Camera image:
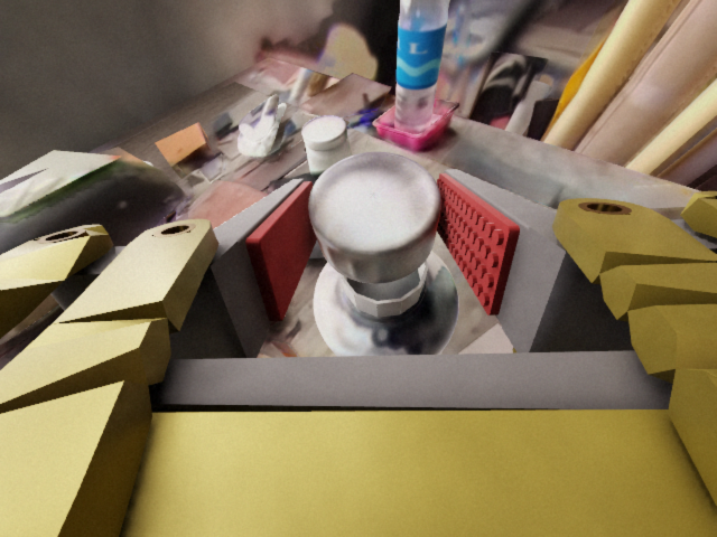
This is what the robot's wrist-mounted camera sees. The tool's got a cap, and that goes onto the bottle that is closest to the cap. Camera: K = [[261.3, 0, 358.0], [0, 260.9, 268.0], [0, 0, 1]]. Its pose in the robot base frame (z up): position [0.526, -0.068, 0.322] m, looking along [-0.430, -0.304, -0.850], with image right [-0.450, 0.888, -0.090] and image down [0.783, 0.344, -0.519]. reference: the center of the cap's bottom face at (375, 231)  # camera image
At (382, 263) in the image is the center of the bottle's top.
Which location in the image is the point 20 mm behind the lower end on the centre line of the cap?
(374, 199)
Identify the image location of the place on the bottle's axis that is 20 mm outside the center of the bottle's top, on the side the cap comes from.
(382, 237)
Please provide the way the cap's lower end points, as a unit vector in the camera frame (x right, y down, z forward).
[0.08, 0.45, 0.89]
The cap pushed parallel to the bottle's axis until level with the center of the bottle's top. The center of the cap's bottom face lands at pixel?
(377, 256)
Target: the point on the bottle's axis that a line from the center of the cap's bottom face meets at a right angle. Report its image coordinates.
(382, 238)
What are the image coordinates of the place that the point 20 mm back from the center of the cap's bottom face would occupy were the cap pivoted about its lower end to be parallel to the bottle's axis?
(373, 196)
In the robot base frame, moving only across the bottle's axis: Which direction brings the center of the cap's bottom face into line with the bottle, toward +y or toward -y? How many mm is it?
+y, 4 mm
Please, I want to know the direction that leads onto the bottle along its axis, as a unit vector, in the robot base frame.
[0.00, 0.00, -1.00]
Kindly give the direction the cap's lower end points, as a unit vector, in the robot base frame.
[-0.07, -0.05, -1.00]
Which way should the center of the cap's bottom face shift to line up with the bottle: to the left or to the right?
Right
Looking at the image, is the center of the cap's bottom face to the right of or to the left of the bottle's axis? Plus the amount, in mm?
Left, 3 mm
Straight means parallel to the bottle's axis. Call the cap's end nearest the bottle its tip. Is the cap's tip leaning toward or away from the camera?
It's leaning away from the camera.
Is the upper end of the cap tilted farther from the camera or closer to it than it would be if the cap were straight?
closer
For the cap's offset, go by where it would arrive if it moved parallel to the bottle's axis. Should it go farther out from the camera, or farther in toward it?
Farther in toward the camera, 4 mm.
